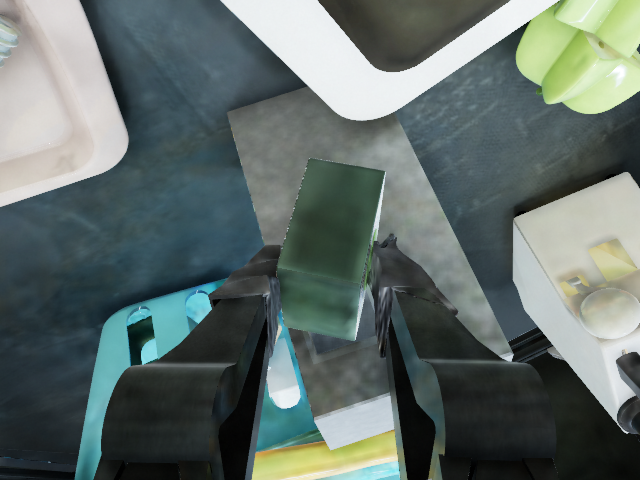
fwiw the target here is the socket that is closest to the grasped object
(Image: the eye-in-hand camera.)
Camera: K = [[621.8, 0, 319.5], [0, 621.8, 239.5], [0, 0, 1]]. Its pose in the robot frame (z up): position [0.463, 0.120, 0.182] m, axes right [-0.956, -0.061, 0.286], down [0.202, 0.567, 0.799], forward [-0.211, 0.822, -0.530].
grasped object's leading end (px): (332, 281)
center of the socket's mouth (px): (333, 290)
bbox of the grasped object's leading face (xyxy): [284, 226, 376, 343]
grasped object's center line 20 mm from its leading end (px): (333, 249)
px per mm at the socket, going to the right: 3.1
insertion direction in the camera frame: [0.14, 0.51, 0.85]
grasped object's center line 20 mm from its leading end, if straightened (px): (323, 249)
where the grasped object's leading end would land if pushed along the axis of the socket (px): (334, 289)

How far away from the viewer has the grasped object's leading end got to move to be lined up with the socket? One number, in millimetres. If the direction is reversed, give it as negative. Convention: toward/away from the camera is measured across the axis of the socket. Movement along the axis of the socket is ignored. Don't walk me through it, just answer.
-0.2

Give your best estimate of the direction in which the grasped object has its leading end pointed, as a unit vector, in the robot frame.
[-0.08, 1.00, -0.04]

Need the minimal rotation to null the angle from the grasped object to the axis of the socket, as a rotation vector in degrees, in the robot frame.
[2, 0, 7]

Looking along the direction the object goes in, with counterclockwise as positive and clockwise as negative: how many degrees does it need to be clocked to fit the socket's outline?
29°

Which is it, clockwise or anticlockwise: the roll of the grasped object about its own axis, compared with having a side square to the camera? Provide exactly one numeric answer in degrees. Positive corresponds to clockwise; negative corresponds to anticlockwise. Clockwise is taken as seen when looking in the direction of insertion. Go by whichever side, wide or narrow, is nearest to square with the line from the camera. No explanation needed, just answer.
11

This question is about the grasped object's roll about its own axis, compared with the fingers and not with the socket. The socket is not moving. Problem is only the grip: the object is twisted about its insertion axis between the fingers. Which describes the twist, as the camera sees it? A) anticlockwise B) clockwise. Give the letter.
B

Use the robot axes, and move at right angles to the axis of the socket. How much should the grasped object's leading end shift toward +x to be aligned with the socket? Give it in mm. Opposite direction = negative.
0.5

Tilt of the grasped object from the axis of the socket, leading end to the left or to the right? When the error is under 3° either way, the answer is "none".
left

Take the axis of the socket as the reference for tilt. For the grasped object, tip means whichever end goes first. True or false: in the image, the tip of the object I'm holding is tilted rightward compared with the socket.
False

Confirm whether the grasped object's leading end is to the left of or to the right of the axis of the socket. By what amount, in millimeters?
right, 0.5 mm
